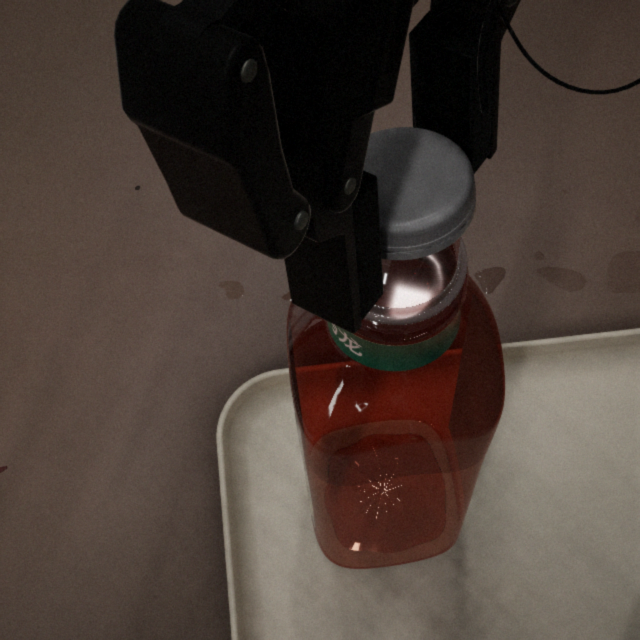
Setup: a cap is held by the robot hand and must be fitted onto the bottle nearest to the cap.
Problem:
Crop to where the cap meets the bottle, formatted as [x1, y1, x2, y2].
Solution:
[270, 100, 530, 360]
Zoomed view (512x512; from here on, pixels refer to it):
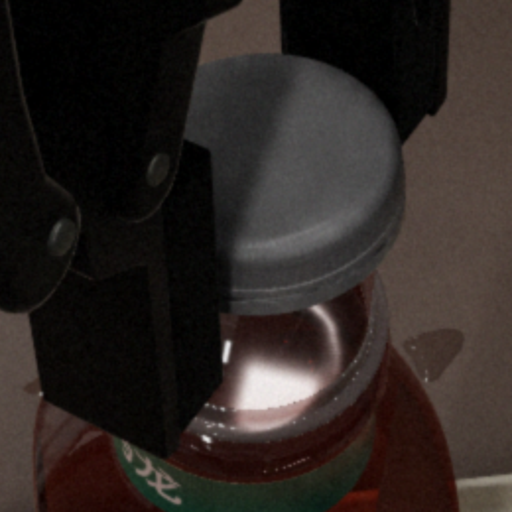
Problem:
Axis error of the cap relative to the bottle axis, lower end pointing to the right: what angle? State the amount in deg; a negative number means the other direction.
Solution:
5
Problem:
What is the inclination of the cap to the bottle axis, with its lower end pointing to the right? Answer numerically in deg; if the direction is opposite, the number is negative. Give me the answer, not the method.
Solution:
5
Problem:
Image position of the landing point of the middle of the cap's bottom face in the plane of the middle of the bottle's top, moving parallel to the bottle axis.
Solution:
x=259, y=230
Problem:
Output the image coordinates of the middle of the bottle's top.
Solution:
x=250, y=264
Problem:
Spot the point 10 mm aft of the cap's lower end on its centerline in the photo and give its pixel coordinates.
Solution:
x=257, y=156
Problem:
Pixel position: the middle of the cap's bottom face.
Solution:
x=261, y=205
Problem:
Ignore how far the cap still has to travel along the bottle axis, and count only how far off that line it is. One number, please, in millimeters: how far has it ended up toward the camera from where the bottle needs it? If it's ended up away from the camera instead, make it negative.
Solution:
-5.8 mm
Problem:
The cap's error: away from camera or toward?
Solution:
Away from the camera.
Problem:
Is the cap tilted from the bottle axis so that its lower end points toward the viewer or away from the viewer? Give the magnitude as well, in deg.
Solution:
10° toward
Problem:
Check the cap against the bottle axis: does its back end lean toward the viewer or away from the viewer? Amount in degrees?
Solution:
10° away
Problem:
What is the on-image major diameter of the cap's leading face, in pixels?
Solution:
286
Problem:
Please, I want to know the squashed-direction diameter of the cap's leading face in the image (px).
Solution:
213
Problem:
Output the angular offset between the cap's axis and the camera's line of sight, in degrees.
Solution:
42
